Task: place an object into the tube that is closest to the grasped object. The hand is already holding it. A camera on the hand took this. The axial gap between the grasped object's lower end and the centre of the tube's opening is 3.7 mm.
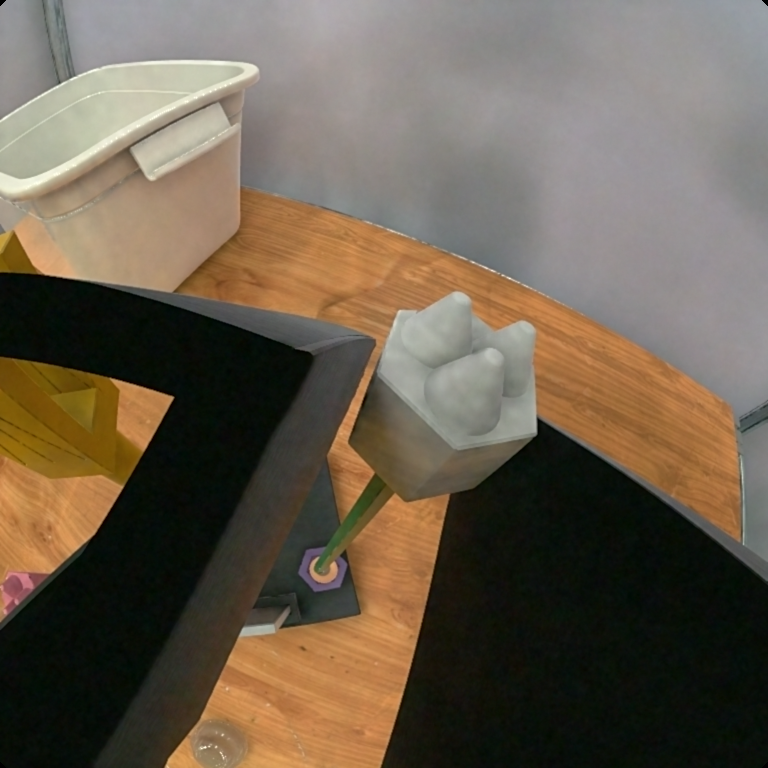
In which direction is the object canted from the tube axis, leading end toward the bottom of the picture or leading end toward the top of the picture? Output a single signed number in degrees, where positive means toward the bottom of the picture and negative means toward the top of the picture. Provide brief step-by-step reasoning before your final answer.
Leading end at (318, 569)
50 mm back along its center line: (335, 547)
If it were straight, that would be at (317, 570)
The difference has a component of 24.3 px toward the top of the picture
At about 3.05 px/mm, that's 24.3 / 3.05 = 8.0 mm
Its rear end leans asin(8.0 / 50) = 9° that way, so its leading end points toward the bottom of the picture
Answer: 9
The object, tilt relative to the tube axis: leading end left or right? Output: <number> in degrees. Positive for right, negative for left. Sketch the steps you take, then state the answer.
Leading end at (318, 569)
50 mm back along its center line: (335, 547)
If it were straight, that would be at (317, 570)
The difference has a component of 17.7 px right
At about 3.16 px/mm, that's 17.7 / 3.16 = 5.6 mm
Its rear end leans asin(5.6 / 50) = 6° that way, so its leading end points left
Answer: -6
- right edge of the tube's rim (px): (335, 570)
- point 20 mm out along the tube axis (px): (324, 569)
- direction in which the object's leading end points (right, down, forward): [-0.27, 0.59, 0.76]
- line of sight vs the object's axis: 11°
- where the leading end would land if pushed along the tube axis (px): (318, 569)
